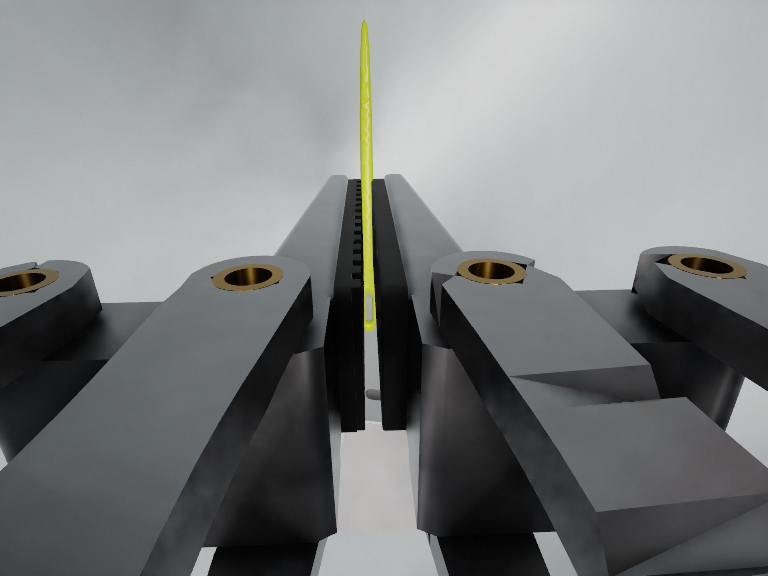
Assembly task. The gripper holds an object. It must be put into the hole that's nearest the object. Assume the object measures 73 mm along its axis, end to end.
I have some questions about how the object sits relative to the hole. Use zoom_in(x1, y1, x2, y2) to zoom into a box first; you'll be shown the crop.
zoom_in(280, 190, 530, 440)
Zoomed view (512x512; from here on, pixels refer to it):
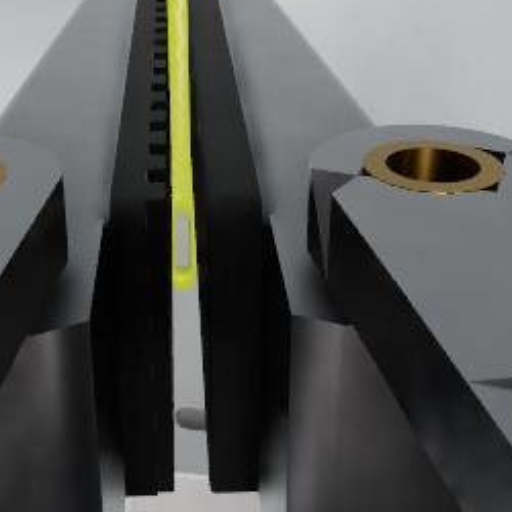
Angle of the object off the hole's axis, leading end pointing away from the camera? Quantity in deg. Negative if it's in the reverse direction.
1
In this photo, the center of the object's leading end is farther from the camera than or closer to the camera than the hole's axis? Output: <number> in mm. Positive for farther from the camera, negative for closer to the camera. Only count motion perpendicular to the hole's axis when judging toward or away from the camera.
2
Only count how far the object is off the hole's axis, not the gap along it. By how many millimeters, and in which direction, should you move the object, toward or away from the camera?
2 mm toward the camera
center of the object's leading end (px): (182, 289)
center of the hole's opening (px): (196, 419)
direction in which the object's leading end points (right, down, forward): [0.00, 0.88, 0.47]
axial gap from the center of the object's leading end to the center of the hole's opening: 19 mm
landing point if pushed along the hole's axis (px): (158, 400)
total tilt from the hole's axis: 11°
